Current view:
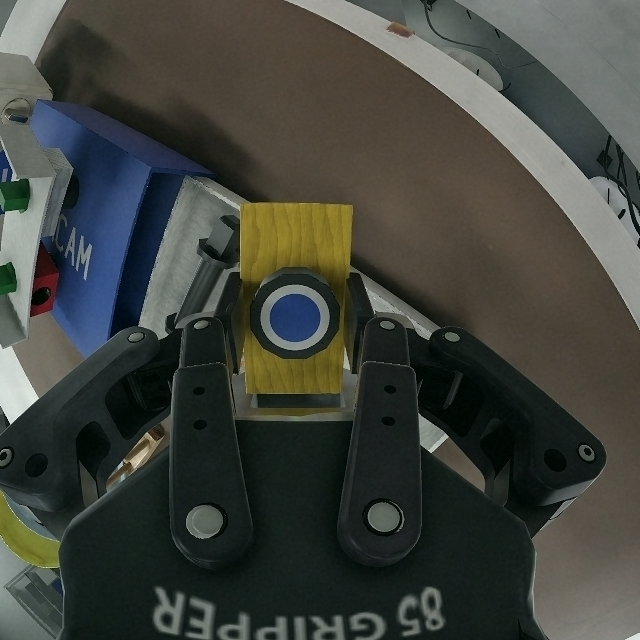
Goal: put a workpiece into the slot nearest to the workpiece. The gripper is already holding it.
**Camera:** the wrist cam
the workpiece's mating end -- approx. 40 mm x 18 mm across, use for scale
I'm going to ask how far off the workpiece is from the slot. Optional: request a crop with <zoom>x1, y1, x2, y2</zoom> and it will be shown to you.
<zoom>60, 180, 390, 510</zoom>
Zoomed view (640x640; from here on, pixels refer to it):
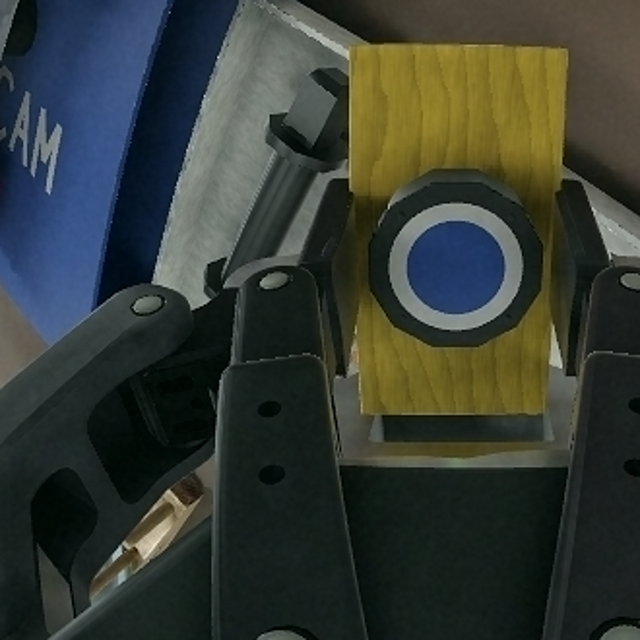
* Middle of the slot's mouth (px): (461, 420)
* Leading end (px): (453, 395)
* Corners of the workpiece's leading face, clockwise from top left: (369, 376), (535, 375), (546, 414), (361, 415)
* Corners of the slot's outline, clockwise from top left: (379, 400), (545, 399), (554, 440), (367, 441)

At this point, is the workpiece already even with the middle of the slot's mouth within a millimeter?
No
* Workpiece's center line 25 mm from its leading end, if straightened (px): (451, 291)
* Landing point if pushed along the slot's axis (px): (453, 417)
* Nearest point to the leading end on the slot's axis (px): (461, 397)

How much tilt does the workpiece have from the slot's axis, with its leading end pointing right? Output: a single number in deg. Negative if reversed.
-1

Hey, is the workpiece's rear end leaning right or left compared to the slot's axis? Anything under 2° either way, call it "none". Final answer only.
none

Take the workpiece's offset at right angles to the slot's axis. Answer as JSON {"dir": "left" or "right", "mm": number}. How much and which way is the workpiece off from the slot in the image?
{"dir": "left", "mm": 1.7}

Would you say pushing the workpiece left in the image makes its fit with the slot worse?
Yes

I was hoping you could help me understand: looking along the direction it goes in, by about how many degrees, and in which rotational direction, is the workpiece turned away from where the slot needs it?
3° counterclockwise

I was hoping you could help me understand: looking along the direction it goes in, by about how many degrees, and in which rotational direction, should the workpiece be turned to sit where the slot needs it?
3° clockwise
